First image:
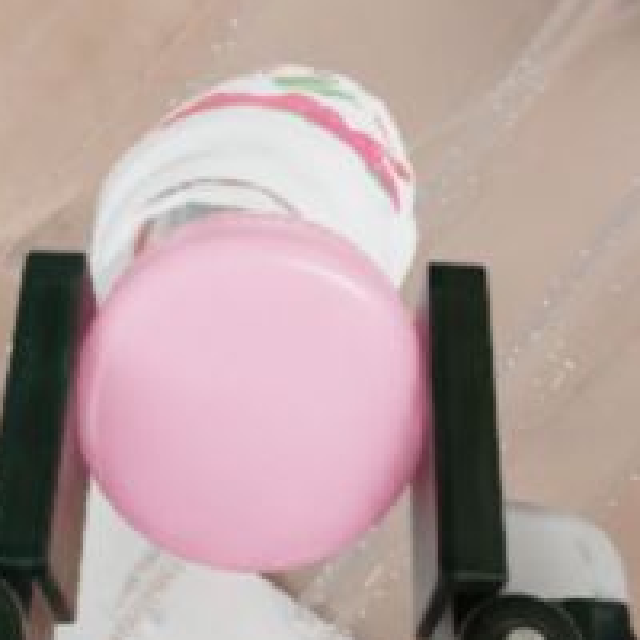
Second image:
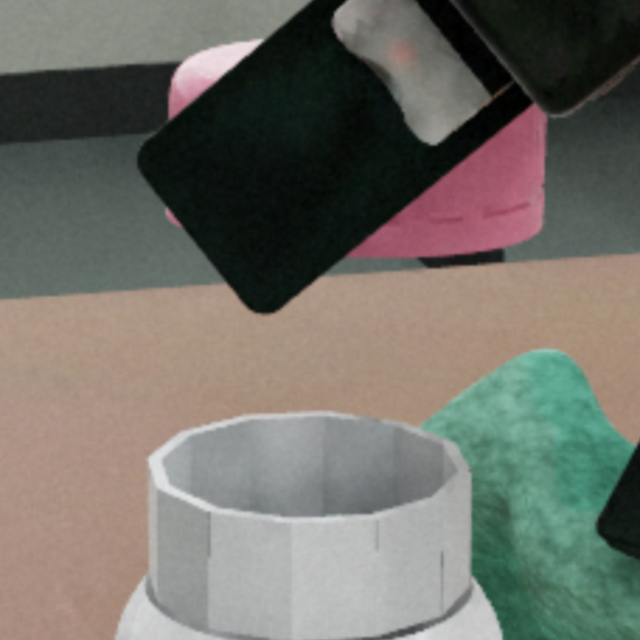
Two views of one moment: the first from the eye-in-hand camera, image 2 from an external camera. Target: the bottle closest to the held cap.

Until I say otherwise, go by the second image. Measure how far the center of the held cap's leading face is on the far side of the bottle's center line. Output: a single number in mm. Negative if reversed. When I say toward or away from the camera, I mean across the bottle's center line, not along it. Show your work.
The second image: leading end at [353, 215], bottle at [308, 464]
The first image: leading end at [253, 374], bottle at [206, 312]
Let g be the gap along the axis, d the offset away from the second image's camera, and s the offset to the right in the second image
s ≈ 4.7 mm
In the second image it looks 26.6 mm out along the axis: 0.94 g + 0.35 d = 26.6
In the first image it looks 3.0 mm out along the axis: 0.24 g - 0.73 d + 0.64 s = 3.0
Solving: g = 25.2 mm, d = 8.3 mm
=> 8.3

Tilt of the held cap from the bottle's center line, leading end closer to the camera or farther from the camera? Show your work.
Leading end at [353, 215]
10 mm back along its center line: [356, 123]
If it were straight, that would be at [353, 125]
The difference has a component of 1.8 px farther from the camera
At about 2.44 px/mm, that's 1.8 / 2.44 = 0.7 mm
Its back end leans asin(0.7 / 10) = 4° that way, so its leading end points closer to the camera
=> closer

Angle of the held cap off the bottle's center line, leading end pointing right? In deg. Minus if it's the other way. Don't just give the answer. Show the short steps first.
Leading end at [353, 215]
10 mm back along its center line: [356, 123]
If it were straight, that would be at [353, 125]
The difference has a component of 3.0 px right
At about 9.45 px/mm, that's 3.0 / 9.45 = 0.3 mm
Its back end leans asin(0.3 / 10) = 2° that way, so its leading end points left
=> -2
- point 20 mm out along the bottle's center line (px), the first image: [185, 343]
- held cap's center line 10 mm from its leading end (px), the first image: [251, 397]
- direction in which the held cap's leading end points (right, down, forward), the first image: [0.03, -0.26, 0.97]
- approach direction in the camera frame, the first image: [0.11, -0.24, 0.96]
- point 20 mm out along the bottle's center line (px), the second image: [308, 286]
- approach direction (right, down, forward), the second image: [0.01, 0.96, 0.28]
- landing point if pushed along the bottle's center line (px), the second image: [352, 438]
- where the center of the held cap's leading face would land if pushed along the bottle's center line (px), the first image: [270, 331]
